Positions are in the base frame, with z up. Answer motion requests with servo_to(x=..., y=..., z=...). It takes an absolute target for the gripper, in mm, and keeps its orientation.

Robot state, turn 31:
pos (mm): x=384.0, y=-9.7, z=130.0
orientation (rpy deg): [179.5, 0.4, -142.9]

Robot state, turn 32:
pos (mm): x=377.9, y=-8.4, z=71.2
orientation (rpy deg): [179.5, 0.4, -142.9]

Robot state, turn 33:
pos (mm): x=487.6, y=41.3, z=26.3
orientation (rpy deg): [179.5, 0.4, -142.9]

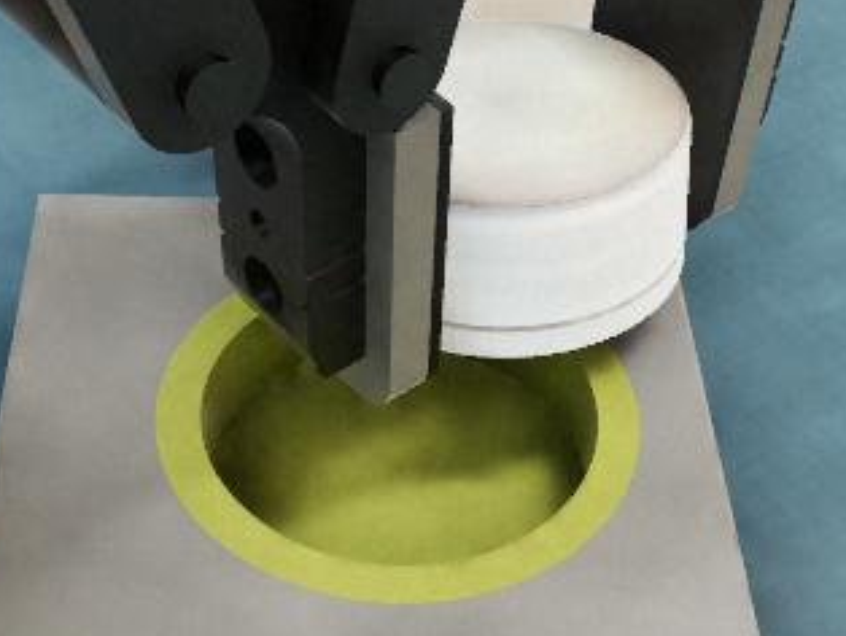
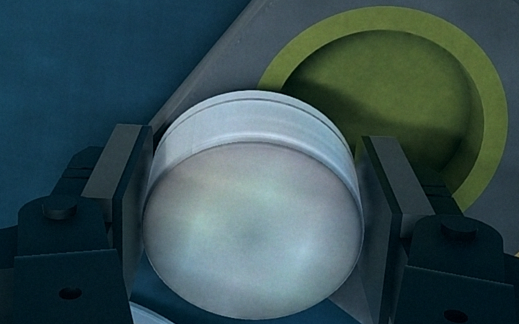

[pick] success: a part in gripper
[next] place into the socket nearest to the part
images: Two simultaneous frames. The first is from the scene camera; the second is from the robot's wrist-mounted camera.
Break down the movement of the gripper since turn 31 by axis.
x=103.6, y=51.0, z=-103.7
